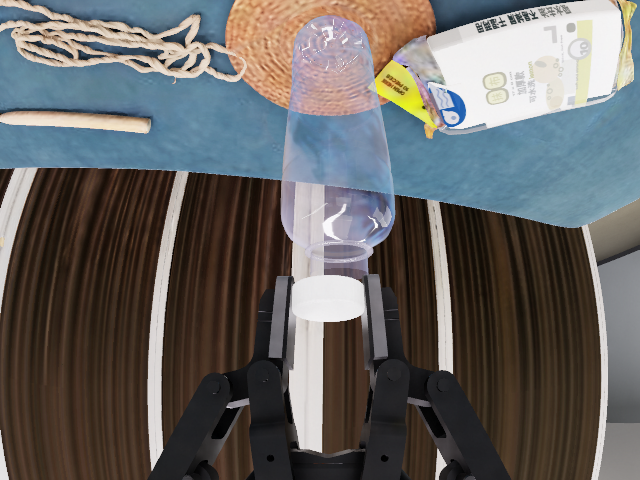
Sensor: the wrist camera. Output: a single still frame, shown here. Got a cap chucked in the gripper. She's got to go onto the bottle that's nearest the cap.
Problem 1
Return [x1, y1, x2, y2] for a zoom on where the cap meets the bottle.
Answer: [270, 200, 420, 350]
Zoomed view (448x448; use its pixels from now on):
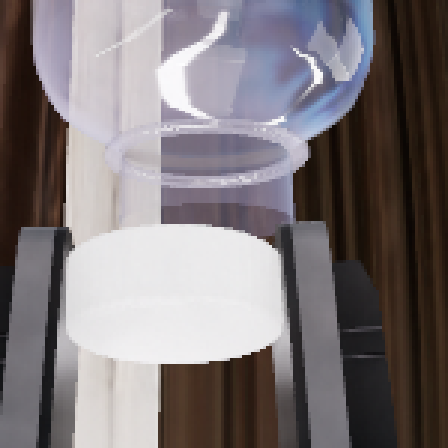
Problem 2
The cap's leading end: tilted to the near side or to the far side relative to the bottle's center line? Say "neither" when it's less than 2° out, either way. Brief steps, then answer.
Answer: If it were straight, the cap would be seen about 79° from end-on
It's seen about 69° from end-on
Its rear end leans 79 - 69 = 10° to the near side, so its leading end points to the far side
=> far side
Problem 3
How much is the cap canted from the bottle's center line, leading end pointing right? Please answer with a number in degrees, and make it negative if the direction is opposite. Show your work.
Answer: Leading end at (173, 266)
10 mm back along its center line: (174, 331)
If it were straight, that would be at (173, 334)
The difference has a component of 0.6 px right
At about 7.0 px/mm, that's 0.6 / 7.0 = 0.1 mm
Its rear end leans asin(0.1 / 10) = 1° that way, so its leading end points left
=> -1
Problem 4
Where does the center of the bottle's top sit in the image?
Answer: (206, 161)
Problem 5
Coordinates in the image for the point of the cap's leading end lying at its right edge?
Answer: (281, 264)
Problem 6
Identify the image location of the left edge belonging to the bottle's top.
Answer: (102, 162)
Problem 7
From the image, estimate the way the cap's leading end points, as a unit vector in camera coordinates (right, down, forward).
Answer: [0.00, -0.86, 0.51]
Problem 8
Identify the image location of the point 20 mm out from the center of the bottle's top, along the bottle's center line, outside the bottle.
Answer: (207, 293)
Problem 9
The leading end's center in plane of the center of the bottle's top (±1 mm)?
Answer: no
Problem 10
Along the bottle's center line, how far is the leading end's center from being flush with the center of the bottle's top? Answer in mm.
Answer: 15.7 mm
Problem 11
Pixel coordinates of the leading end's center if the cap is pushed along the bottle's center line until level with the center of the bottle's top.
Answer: (173, 164)
